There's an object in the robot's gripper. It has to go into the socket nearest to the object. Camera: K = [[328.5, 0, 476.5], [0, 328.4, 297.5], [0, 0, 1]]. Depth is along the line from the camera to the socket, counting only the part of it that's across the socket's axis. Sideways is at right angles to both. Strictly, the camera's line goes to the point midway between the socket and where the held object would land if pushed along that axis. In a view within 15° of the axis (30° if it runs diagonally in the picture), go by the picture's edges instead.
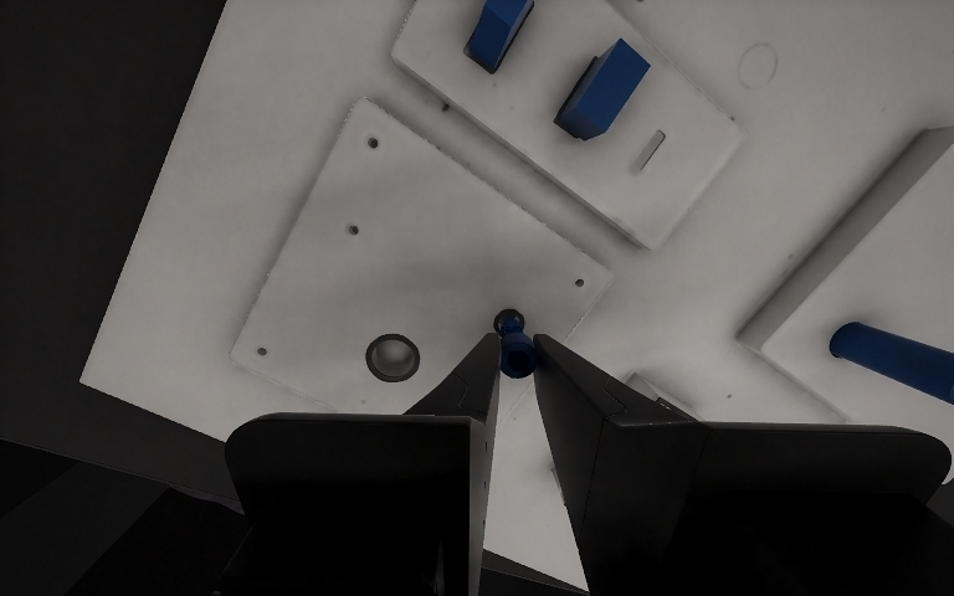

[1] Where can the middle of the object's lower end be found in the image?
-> (510, 327)

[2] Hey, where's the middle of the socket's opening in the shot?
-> (509, 323)

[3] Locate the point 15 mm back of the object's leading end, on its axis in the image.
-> (514, 343)

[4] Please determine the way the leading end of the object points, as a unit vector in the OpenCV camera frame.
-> [0.02, -0.27, 0.96]

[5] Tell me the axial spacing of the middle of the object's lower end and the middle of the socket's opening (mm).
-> 3.2

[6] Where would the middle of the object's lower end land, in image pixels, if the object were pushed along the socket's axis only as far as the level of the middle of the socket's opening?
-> (509, 324)

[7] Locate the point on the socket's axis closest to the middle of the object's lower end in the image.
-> (510, 326)

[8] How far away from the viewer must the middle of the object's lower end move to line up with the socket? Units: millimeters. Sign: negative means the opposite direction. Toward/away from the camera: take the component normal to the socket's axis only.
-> -0.3

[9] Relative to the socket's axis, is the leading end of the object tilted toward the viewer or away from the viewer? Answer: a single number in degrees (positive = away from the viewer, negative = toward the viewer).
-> 3.5

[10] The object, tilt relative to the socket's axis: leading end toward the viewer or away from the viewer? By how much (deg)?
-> 3.5° away

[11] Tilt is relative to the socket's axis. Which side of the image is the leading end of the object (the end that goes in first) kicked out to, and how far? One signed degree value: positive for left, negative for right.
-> -4.0°

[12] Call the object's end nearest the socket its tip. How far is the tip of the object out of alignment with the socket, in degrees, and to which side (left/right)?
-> 4.0 degrees, right
